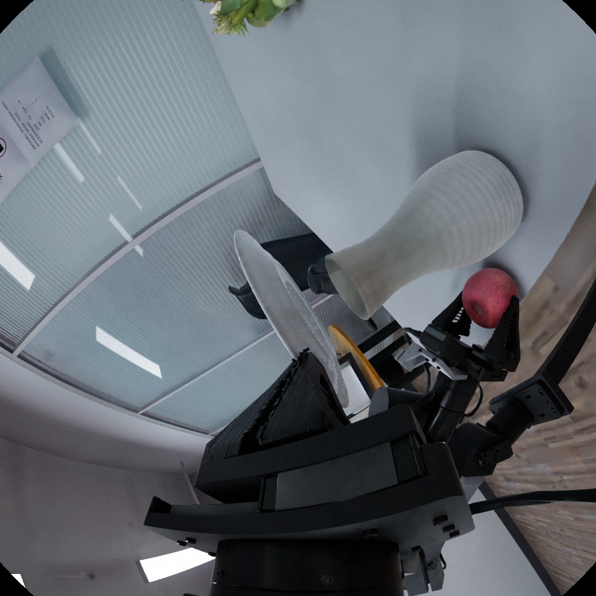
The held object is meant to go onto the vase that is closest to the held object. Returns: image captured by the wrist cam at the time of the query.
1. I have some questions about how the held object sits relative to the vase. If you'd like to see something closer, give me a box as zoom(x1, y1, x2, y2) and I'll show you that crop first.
zoom(220, 220, 390, 390)
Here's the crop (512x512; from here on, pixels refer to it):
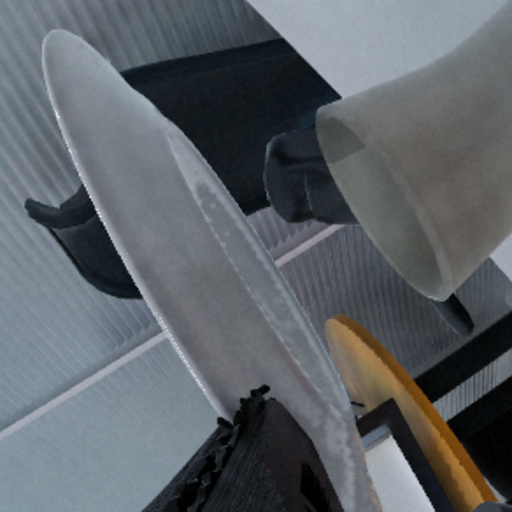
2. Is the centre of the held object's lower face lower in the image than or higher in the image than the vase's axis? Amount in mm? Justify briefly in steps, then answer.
Leading end at (262, 270), vase at (378, 206)
Gap along the axis ≈ 33.9 mm
Pushed straight on, it lands at (371, 198)
Its miss has a component of 10.0 px toward the top of the picture
Scale that way ≈ 3.88 px/mm
Offset = 10.0 / 3.88 = 2.6 mm
Answer: higher, 2.6 mm
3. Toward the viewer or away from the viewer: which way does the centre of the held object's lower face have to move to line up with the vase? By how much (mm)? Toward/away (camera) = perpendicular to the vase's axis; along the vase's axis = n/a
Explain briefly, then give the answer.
Leading end at (262, 270), vase at (378, 206)
Gap along the axis ≈ 33.9 mm
Pushed straight on, it lands at (371, 198)
Its miss has a component of 1.2 px away from the viewer
Scale that way ≈ 0.92 px/mm
Offset = 1.2 / 0.92 = 1.3 mm
Answer: toward, 1.3 mm
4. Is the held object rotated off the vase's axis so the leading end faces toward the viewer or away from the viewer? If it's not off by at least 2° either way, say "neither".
toward
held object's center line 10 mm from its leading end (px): (228, 290)
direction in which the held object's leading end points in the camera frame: [0.84, -0.53, -0.11]
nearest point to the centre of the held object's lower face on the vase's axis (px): (267, 278)
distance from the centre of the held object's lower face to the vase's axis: 2.9 mm
